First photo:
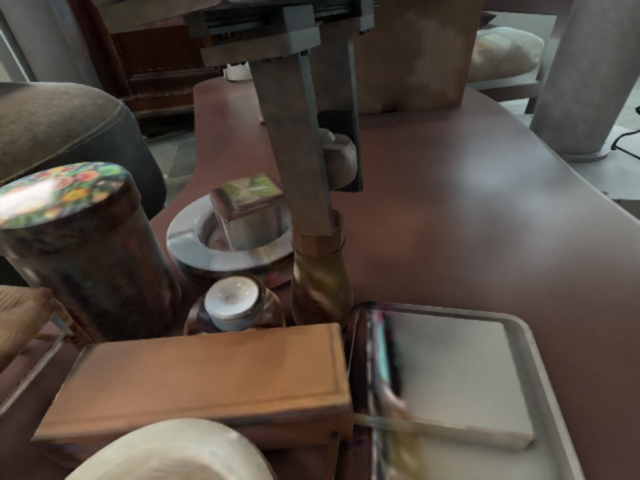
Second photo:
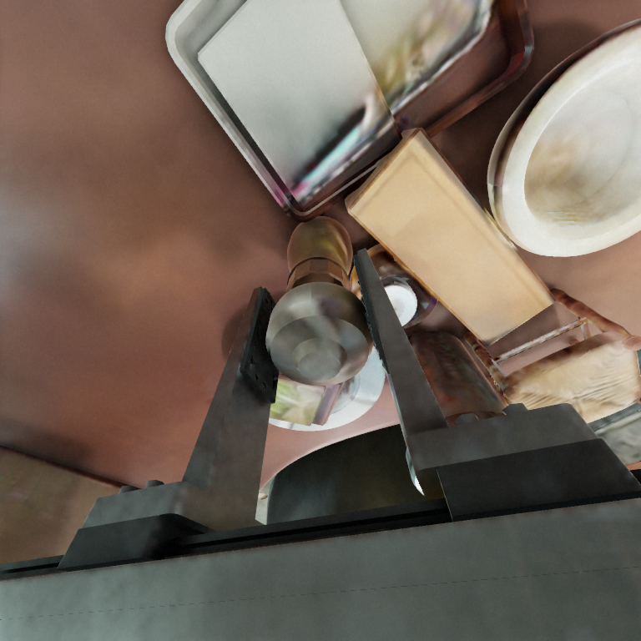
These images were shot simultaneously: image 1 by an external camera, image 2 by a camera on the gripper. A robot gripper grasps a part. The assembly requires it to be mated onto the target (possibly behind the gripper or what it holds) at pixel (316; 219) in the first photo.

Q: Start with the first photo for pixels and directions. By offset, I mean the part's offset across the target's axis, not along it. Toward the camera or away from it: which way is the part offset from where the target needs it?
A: Toward

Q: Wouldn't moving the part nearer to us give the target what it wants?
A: No

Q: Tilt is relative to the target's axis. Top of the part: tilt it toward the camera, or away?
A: Toward

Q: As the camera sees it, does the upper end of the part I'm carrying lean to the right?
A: No

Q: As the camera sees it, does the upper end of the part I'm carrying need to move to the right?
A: Yes

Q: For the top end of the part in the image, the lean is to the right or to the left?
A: left

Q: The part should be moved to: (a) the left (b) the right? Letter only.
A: a

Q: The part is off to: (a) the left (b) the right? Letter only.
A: b
